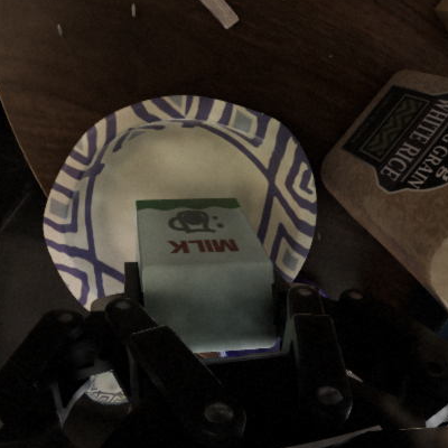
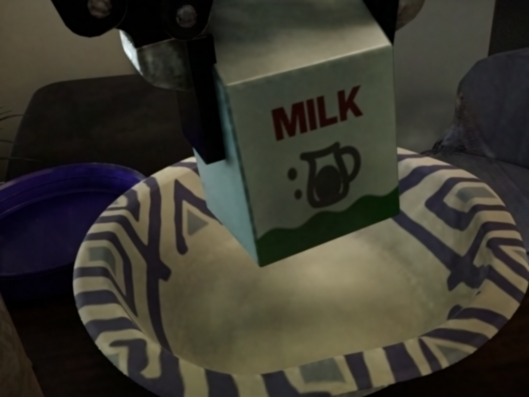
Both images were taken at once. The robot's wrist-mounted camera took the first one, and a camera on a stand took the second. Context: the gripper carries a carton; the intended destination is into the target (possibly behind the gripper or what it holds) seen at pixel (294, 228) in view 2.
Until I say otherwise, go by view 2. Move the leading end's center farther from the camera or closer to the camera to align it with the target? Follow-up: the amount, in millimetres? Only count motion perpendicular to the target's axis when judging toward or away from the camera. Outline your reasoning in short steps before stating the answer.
View 2: leading end at (298, 213), target at (294, 228)
View 1: leading end at (183, 239), target at (186, 233)
Let g be the gap along the axis, d the offset away from view 2's camera, and s the offset to the right in view 2
s ≈ 1.4 mm
In view 2 it looks 5.0 mm out along the axis: 0.83 g + 0.56 d = 5.0
In view 1 it looks -2.5 mm across the axis (right is positive): -0.67 d - 0.74 s = -2.5
Solving: g = 4.5 mm, d = 2.2 mm
=> 2.2 mm closer
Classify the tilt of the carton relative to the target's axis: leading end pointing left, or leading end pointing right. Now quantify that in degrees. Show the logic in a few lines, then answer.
Leading end at (298, 213)
50 mm back along its center line: (276, 70)
If it were straight, that would be at (290, 72)
The difference has a component of 13.1 px left
At about 3.31 px/mm, that's 13.1 / 3.31 = 4.0 mm
Its back end leans asin(4.0 / 50) = 5° that way, so its leading end points right
=> 5° right
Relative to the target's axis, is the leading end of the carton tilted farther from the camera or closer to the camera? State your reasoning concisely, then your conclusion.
Leading end at (298, 213)
50 mm back along its center line: (276, 70)
If it were straight, that would be at (290, 72)
The difference has a component of 4.0 px farther from the camera
At about 1.04 px/mm, that's 4.0 / 1.04 = 3.8 mm
Its back end leans asin(3.8 / 50) = 4° that way, so its leading end points closer to the camera
=> Closer
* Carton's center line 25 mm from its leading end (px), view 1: (190, 269)
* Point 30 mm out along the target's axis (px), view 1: (194, 262)
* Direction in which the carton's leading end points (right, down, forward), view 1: [-0.05, -0.56, 0.82]
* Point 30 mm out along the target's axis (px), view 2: (290, 150)
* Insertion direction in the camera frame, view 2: [0.08, 0.85, 0.51]
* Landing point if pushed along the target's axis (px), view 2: (298, 224)
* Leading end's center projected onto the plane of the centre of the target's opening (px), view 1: (182, 235)
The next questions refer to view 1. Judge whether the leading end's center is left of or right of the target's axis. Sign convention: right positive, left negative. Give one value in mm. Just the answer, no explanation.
-2.4
